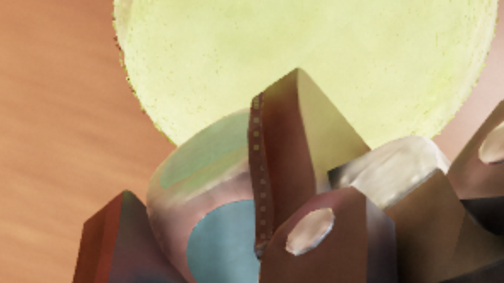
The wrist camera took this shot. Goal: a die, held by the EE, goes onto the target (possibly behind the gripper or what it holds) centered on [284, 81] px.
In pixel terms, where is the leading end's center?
(254, 170)

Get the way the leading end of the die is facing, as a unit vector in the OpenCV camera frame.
[0.10, -0.45, 0.89]

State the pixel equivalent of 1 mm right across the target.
6.8

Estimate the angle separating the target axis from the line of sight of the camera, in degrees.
26.1 degrees

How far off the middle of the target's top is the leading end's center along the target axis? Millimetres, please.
23.9 mm

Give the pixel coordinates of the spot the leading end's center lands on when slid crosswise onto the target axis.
(267, 160)

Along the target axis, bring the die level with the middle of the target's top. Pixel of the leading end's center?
(271, 91)

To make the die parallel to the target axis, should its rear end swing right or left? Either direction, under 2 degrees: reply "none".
Left

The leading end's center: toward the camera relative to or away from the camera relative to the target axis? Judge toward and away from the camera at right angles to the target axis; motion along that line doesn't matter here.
Away

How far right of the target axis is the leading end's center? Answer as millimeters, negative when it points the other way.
-1.5

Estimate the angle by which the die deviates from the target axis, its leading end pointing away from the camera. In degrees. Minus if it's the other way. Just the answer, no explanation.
5.1

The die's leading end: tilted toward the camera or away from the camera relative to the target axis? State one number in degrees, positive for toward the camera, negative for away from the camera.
-5.1
